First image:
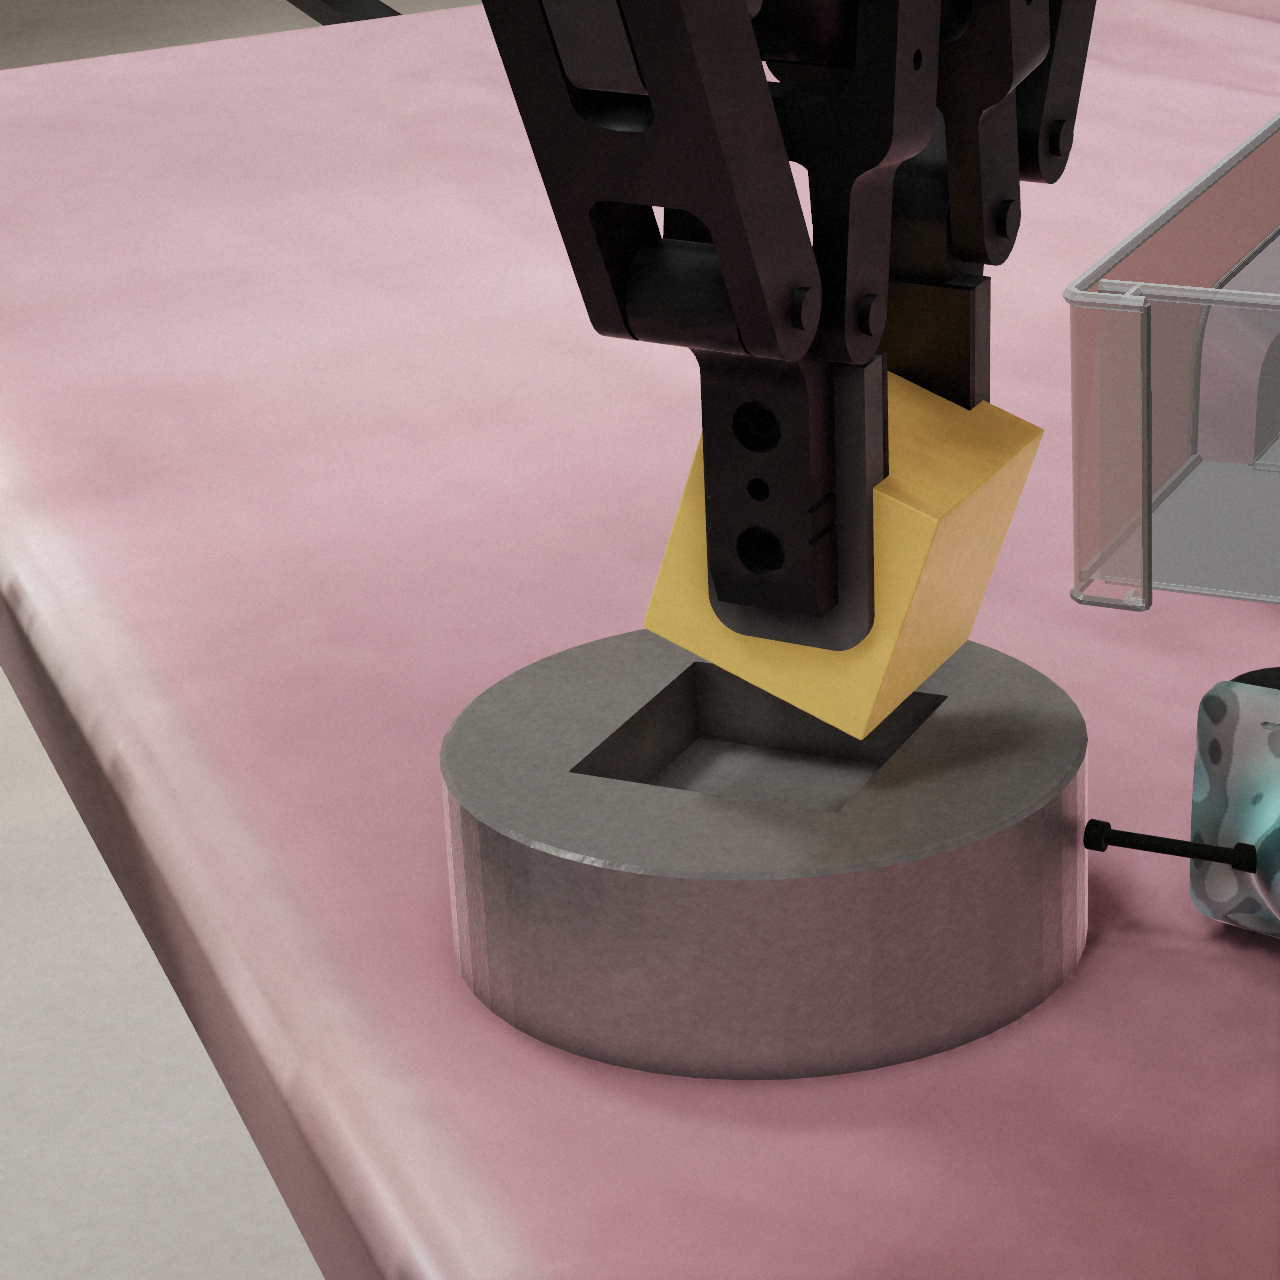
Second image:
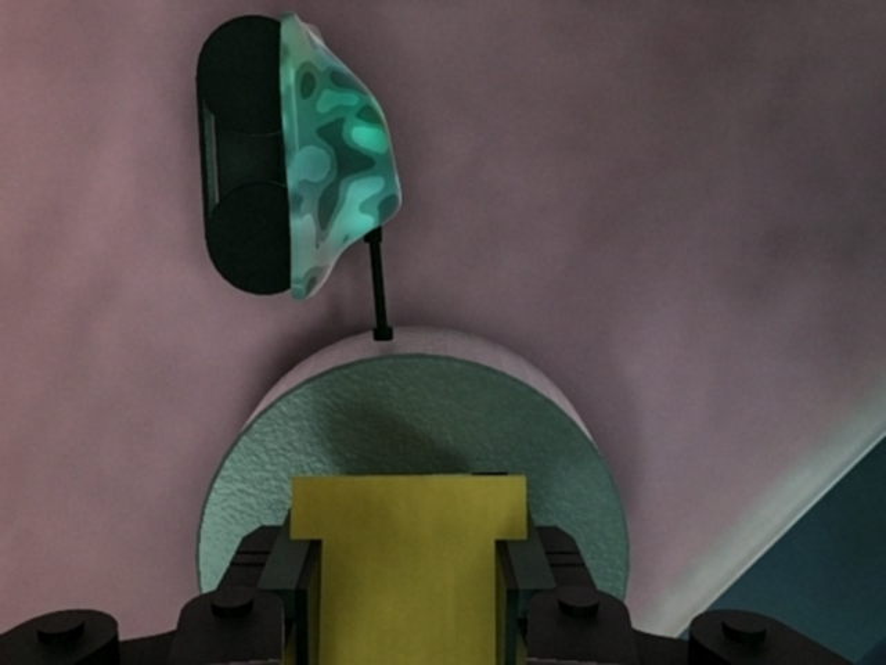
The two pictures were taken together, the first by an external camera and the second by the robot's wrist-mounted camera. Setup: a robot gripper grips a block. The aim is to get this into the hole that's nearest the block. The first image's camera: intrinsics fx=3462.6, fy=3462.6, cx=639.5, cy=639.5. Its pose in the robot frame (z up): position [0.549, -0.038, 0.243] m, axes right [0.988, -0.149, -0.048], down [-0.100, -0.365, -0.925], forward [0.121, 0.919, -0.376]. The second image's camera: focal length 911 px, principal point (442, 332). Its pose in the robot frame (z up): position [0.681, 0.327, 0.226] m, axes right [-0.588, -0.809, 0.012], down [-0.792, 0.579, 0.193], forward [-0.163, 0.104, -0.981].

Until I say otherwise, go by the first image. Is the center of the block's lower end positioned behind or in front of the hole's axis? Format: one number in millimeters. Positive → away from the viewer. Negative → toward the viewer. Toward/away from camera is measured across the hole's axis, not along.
-2.9
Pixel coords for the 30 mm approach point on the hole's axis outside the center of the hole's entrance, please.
(754, 521)
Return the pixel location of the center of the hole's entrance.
(762, 733)
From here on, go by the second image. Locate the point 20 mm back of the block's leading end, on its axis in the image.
(409, 579)
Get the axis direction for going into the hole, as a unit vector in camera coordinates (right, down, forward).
[-0.01, -0.19, 0.98]
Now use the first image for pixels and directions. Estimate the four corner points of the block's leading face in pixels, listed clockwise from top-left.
(641, 627), (758, 534), (968, 640), (861, 741)
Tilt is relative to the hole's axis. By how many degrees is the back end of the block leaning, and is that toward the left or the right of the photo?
17°, toward the right.
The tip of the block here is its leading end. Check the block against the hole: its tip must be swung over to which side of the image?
Right
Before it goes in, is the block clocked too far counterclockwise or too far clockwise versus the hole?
clockwise
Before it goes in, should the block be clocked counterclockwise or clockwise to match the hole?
counterclockwise
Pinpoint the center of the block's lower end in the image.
(808, 633)
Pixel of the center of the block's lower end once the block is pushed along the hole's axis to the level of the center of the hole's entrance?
(811, 740)
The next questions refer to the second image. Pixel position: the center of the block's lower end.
(409, 567)
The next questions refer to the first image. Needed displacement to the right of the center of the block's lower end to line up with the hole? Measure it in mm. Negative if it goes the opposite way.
-6.5
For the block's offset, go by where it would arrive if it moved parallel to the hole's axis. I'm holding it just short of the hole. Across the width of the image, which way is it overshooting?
To the right.
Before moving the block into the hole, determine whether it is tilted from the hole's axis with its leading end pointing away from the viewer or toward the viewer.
away
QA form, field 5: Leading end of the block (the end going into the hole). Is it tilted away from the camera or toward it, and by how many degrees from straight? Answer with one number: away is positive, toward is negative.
10°
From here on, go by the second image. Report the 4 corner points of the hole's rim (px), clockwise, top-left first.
(306, 478), (512, 471), (515, 650), (318, 657)
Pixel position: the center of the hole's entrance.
(413, 566)
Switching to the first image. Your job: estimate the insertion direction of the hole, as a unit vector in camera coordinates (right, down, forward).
[0.05, 0.93, 0.38]
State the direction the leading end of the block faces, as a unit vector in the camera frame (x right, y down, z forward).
[-0.25, 0.82, 0.52]
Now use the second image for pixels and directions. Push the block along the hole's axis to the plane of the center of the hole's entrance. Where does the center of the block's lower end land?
(411, 532)
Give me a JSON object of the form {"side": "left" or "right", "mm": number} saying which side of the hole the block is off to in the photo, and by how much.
{"side": "left", "mm": 0.6}
